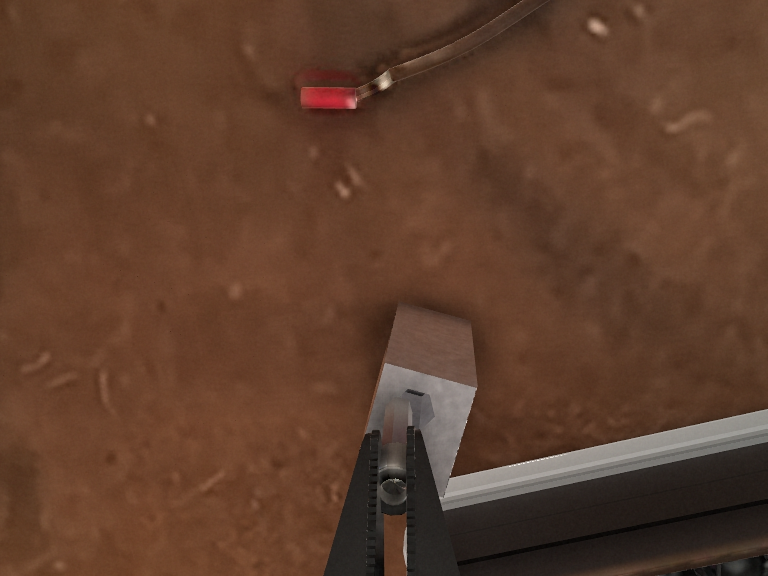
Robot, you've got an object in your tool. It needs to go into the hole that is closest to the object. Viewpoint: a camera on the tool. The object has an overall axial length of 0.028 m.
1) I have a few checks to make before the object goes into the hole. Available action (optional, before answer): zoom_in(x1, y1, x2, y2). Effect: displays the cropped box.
zoom_in(330, 340, 470, 480)
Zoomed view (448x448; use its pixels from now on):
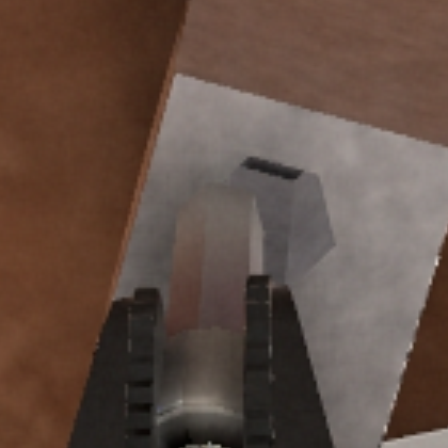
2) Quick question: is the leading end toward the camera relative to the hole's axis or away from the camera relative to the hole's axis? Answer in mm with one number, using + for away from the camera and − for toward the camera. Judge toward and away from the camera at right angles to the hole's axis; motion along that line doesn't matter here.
-1
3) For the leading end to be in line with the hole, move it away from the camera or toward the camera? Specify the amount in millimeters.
1 mm away
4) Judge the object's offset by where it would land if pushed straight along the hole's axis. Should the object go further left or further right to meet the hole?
right
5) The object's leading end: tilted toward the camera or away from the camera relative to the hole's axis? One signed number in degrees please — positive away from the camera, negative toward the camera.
-0.7
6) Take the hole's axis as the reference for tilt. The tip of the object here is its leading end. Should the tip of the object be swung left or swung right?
It should be swung right.
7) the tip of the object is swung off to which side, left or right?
left
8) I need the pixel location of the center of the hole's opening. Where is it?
(266, 225)
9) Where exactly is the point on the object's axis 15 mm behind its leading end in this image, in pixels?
(213, 346)
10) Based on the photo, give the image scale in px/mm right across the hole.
19.1
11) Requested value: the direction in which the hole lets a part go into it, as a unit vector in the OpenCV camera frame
[0.08, -0.22, 0.97]
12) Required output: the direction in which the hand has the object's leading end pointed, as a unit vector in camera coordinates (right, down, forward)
[0.04, -0.24, 0.97]
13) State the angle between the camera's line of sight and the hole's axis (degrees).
21.8
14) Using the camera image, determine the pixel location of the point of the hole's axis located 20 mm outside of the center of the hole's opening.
(248, 391)
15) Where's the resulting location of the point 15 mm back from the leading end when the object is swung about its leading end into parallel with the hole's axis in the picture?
(201, 341)
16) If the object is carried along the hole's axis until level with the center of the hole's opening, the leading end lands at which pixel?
(222, 209)
